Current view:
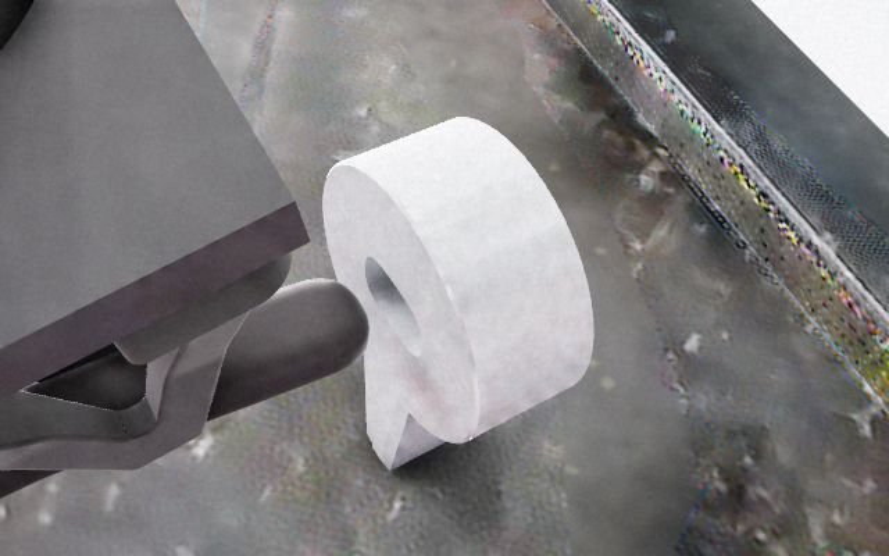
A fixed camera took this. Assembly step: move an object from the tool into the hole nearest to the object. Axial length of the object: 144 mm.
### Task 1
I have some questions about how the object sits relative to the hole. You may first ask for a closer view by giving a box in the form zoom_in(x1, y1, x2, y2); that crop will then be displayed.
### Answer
zoom_in(10, 96, 470, 556)
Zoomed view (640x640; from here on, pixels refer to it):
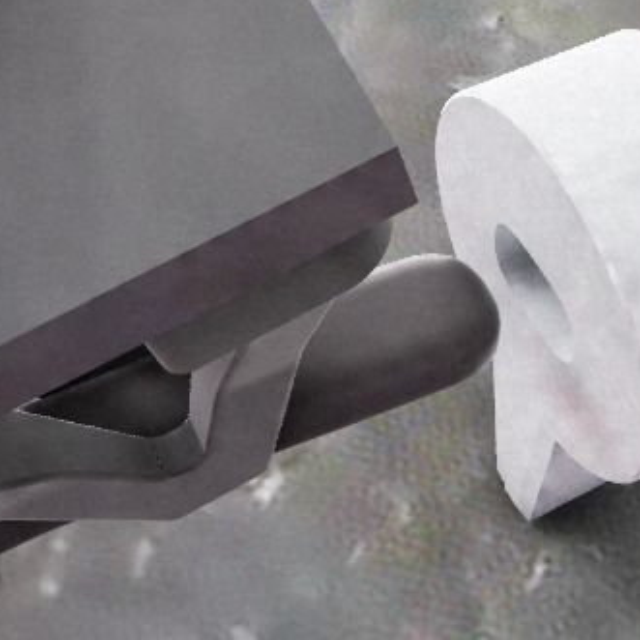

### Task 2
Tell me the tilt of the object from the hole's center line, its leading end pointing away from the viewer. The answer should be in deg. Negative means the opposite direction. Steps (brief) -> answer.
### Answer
If it were straight, the object would be seen about 73° from end-on
It's seen about 72° from end-on
Its back end leans 73 - 72 = 1° toward the viewer, so its leading end points away from the viewer
Answer: 1

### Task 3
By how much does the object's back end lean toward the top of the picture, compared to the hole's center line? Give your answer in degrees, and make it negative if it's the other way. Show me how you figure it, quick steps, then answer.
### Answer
Leading end at (489, 299)
30 mm back along its center line: (282, 376)
If it were straight, that would be at (287, 389)
The difference has a component of 14.0 px toward the top of the picture
At about 7.7 px/mm, that's 14.0 / 7.7 = 1.8 mm
Its back end leans asin(1.8 / 30) = 3° that way, so its leading end points toward the bottom of the picture
Answer: 3

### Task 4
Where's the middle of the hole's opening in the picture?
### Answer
(533, 292)

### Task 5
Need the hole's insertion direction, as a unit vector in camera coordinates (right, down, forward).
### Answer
[0.85, -0.38, 0.37]

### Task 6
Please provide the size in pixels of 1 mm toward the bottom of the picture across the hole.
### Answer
7.3

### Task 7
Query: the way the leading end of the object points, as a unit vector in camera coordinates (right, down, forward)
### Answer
[0.86, -0.32, 0.39]

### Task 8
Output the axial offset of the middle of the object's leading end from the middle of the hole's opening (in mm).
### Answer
5.4 mm

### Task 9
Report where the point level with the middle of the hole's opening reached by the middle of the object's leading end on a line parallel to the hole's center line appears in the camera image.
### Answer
(523, 283)
